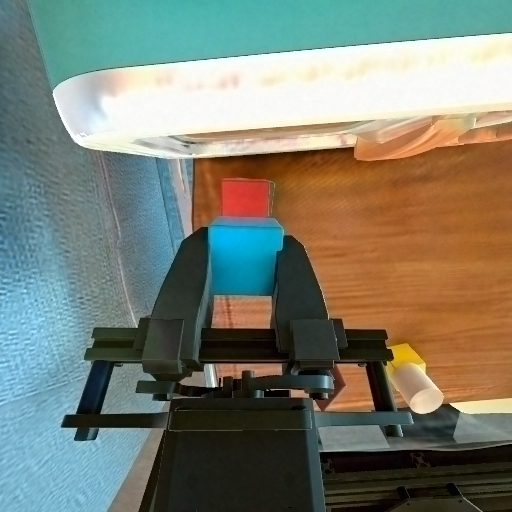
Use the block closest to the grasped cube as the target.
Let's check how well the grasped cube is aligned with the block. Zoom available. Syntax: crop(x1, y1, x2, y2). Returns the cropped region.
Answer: crop(140, 110, 340, 310)
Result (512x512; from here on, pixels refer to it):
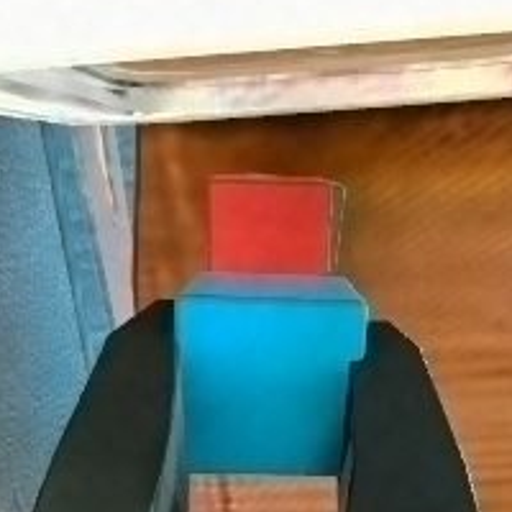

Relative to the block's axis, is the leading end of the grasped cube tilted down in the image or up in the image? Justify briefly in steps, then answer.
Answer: Leading end at [269, 347]
20 mm back along its center line: [269, 375]
If it were straight, that would be at [269, 382]
The difference has a component of 6.1 px up in the image
At about 5.55 px/mm, that's 6.1 / 5.55 = 1.1 mm
Its back end leans asin(1.1 / 20) = 3° that way, so its leading end points down in the image
Answer: Down

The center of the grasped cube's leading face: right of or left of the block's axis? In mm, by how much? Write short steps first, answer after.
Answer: Leading end at [269, 347], block at [268, 307]
Gap along the axis ≈ 33.3 mm
Pushed straight on, it lands at [270, 308]
Its miss has a component of 1.7 px right
Scale that way ≈ 4.02 px/mm
Offset = 1.7 / 4.02 = 0.4 mm
Answer: Right, 0.4 mm

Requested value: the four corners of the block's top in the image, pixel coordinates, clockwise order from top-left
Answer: [205, 179], [333, 182], [323, 418], [210, 417]

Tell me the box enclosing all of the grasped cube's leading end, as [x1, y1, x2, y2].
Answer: [195, 270, 347, 418]

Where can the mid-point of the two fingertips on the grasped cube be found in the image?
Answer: [269, 358]

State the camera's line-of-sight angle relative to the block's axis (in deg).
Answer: 13°

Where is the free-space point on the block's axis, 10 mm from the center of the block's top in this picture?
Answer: [268, 317]

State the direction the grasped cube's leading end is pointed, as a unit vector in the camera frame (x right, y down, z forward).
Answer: [-0.04, -0.28, 0.96]

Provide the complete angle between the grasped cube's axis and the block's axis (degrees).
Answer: 3°
